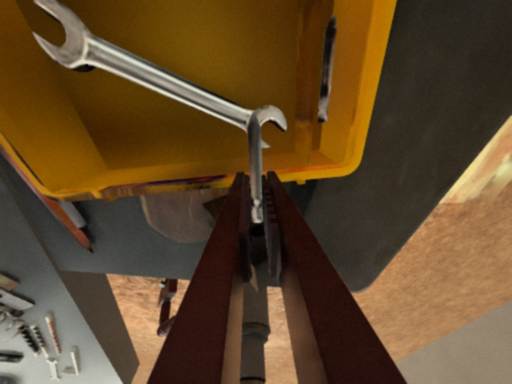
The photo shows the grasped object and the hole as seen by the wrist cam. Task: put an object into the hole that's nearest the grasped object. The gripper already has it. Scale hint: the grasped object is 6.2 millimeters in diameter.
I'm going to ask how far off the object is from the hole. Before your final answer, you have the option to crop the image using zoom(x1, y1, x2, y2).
zoom(210, 180, 310, 280)
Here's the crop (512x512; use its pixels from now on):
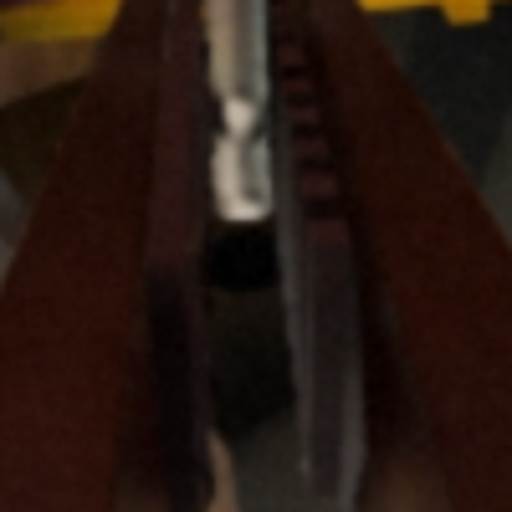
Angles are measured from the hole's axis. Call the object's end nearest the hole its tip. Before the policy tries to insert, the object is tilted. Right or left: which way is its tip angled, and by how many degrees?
Left, 4 degrees
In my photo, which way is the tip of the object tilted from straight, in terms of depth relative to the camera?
Toward the camera
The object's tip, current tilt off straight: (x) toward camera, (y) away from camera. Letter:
x
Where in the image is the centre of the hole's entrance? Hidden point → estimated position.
(243, 260)
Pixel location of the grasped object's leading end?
(243, 209)
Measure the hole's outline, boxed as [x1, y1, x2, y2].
[199, 231, 288, 292]
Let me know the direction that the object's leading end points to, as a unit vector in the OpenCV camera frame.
[0.04, 0.96, 0.27]
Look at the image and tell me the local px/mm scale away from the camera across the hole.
6.1
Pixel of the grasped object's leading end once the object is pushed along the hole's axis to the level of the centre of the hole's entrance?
(249, 261)
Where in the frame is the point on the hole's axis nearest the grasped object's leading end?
(237, 208)
